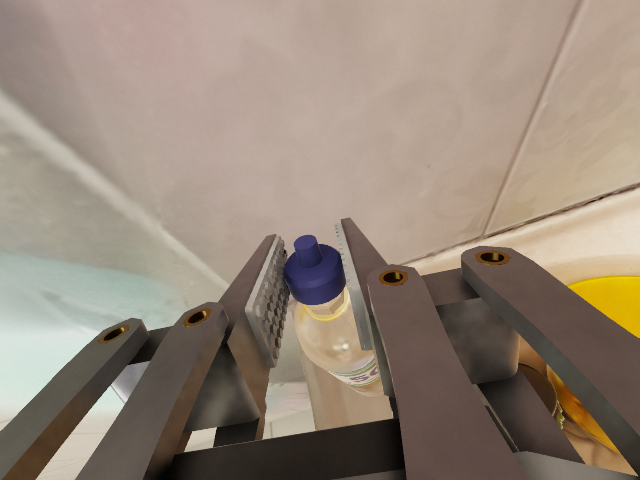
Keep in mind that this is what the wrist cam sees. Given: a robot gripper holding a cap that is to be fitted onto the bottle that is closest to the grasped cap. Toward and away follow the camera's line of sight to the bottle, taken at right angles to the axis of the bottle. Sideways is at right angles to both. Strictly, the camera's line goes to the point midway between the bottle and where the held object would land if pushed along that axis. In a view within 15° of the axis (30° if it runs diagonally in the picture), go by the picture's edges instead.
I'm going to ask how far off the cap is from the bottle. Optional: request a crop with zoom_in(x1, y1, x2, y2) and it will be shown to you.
zoom_in(240, 210, 360, 330)
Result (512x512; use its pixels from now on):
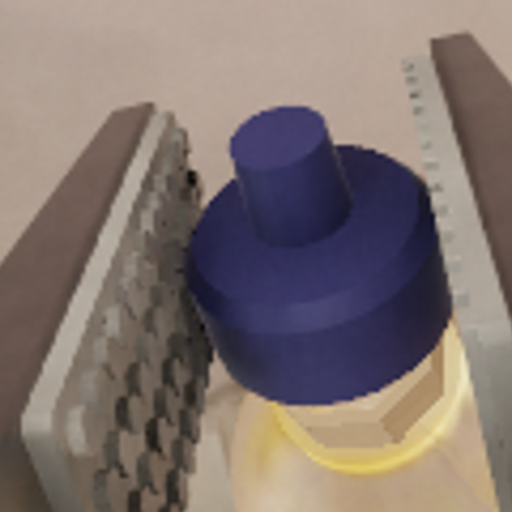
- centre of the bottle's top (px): (346, 339)
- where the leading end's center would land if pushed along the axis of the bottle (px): (350, 334)
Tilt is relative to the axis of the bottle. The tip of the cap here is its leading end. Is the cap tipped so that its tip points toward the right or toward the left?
Its tip points toward the left.
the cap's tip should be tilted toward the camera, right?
no
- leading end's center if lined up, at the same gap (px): (328, 310)
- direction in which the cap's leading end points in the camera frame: [0.22, 0.78, 0.59]
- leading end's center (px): (332, 304)
